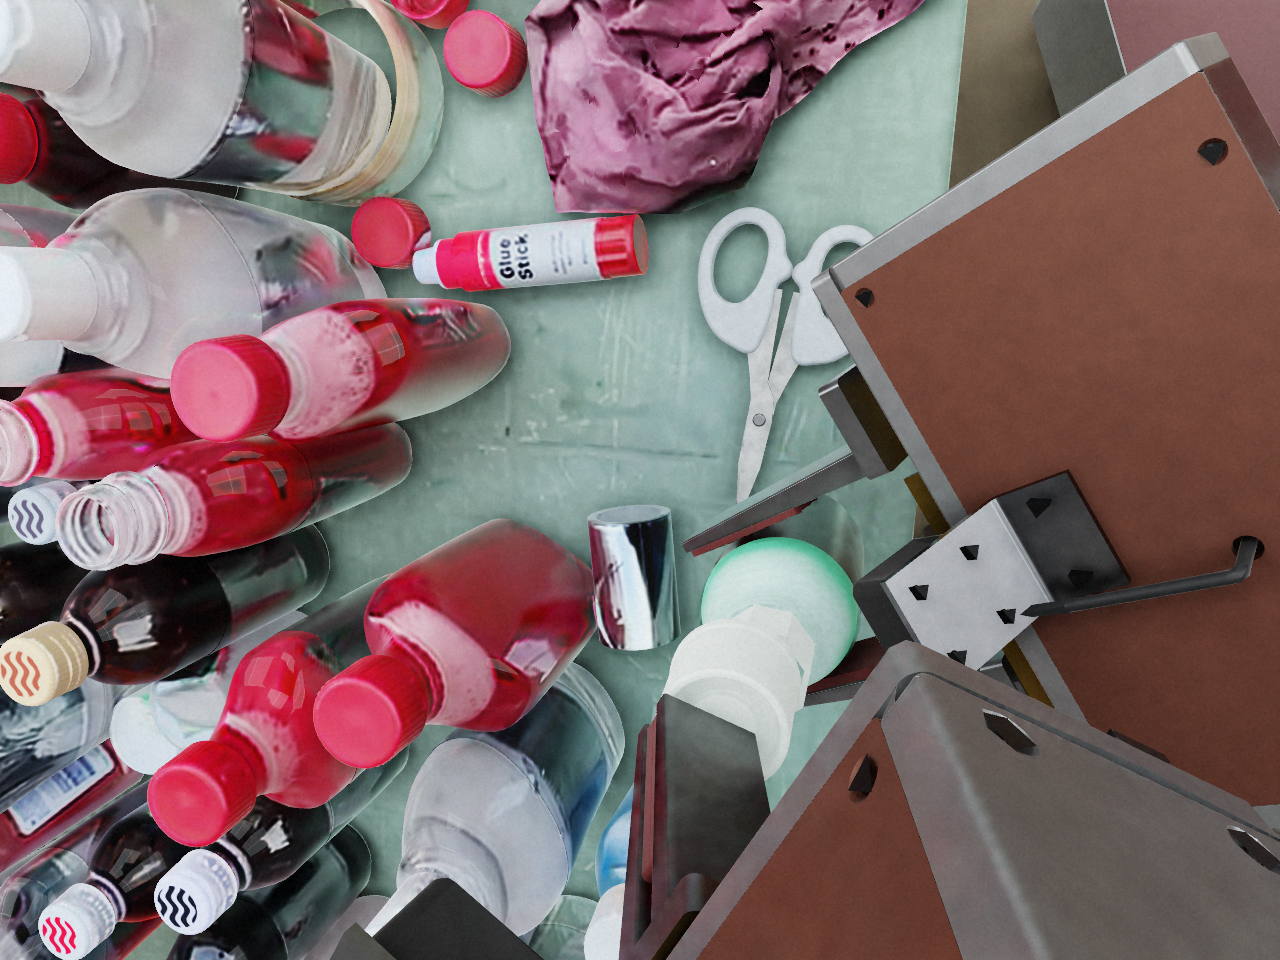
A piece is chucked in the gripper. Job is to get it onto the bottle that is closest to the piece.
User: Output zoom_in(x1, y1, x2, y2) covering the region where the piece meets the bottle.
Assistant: zoom_in(640, 550, 890, 800)
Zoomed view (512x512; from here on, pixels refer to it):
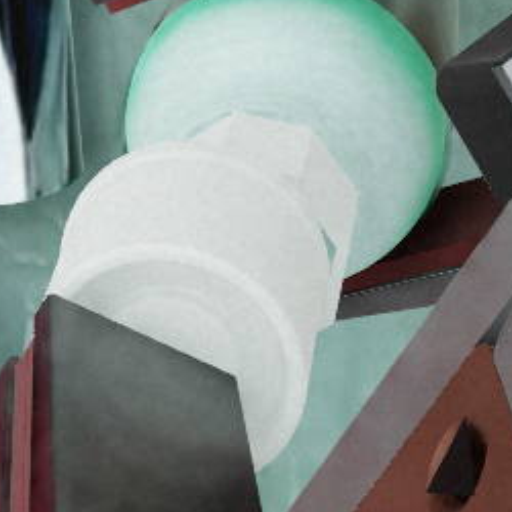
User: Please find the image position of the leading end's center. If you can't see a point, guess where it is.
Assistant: x=196, y=258
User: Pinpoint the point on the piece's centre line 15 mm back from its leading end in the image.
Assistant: x=179, y=321
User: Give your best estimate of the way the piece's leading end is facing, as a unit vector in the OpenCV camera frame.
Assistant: [0.22, -0.26, 0.94]
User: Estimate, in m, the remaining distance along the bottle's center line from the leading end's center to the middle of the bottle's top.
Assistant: 0.0035 m
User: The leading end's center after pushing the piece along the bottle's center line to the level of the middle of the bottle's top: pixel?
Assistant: x=200, y=247
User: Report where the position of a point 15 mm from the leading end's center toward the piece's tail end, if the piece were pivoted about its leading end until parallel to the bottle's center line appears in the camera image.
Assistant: x=175, y=313
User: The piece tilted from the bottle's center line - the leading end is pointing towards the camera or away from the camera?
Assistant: Towards
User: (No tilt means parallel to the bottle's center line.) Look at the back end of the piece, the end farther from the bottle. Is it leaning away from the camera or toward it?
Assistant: Away
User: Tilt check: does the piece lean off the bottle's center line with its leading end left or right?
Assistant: Left
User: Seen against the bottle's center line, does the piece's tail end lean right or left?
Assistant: Right
